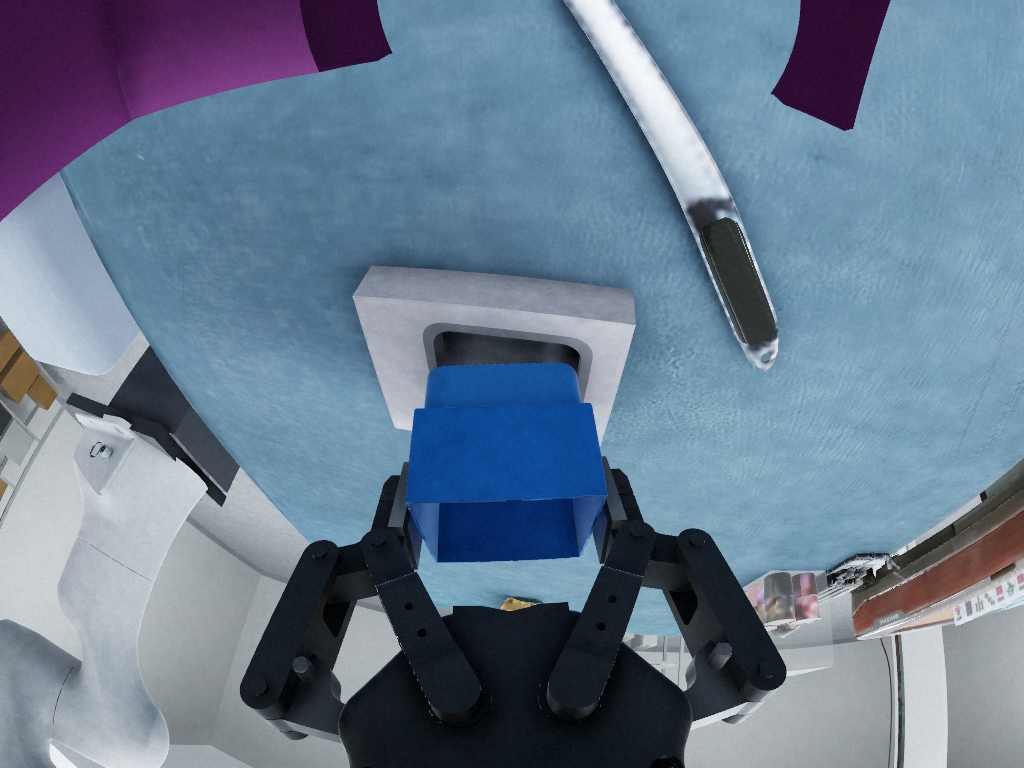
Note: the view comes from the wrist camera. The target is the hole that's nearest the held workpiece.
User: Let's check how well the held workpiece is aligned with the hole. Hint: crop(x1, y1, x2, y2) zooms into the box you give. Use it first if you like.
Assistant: crop(390, 270, 700, 580)
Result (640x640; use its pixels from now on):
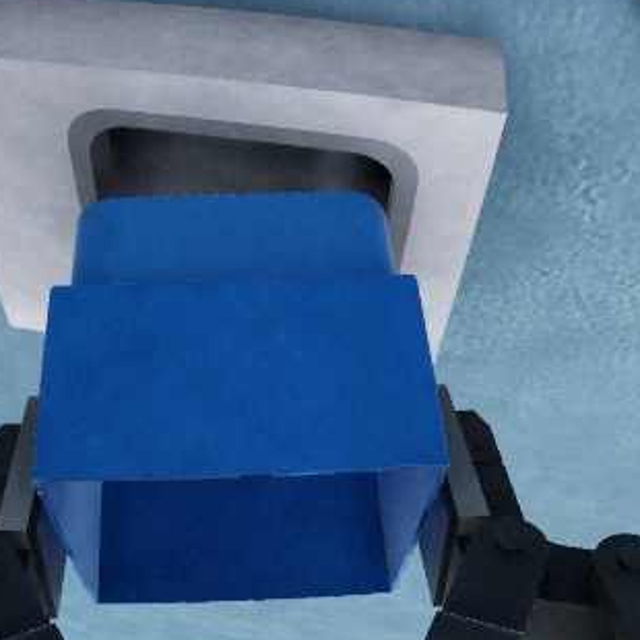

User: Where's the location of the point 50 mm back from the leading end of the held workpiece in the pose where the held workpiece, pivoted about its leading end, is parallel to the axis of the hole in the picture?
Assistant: (185, 509)

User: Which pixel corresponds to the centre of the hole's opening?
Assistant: (239, 241)

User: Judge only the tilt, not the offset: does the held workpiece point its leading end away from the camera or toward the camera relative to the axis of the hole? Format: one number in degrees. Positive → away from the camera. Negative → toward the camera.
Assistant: 2

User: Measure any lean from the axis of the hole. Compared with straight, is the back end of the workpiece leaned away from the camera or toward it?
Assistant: Toward the camera

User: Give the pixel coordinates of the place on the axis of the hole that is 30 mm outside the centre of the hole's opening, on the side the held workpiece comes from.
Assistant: (214, 360)

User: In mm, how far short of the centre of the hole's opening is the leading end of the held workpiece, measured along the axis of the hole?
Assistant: 10.5 mm

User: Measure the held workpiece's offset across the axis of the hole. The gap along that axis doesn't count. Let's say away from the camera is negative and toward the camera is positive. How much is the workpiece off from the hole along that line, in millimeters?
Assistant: -2.8 mm

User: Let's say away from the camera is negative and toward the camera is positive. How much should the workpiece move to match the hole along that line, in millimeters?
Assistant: +2.8 mm

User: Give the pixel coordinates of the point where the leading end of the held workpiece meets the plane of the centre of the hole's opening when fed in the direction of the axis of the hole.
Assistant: (240, 250)

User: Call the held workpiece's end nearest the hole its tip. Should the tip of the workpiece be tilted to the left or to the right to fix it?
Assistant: The tip should be tilted to the right.

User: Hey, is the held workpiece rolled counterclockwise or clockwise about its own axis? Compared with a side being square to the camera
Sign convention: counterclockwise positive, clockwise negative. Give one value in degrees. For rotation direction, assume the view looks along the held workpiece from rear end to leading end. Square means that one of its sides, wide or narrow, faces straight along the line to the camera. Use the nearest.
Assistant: 0

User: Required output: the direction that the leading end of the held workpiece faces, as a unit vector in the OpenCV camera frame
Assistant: [-0.04, -0.76, 0.64]

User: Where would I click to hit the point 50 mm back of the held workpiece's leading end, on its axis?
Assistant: (241, 512)

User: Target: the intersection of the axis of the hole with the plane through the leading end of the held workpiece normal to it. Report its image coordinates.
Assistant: (231, 280)

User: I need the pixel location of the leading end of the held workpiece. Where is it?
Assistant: (232, 288)

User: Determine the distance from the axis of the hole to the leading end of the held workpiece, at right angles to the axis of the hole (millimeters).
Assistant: 2.8 mm
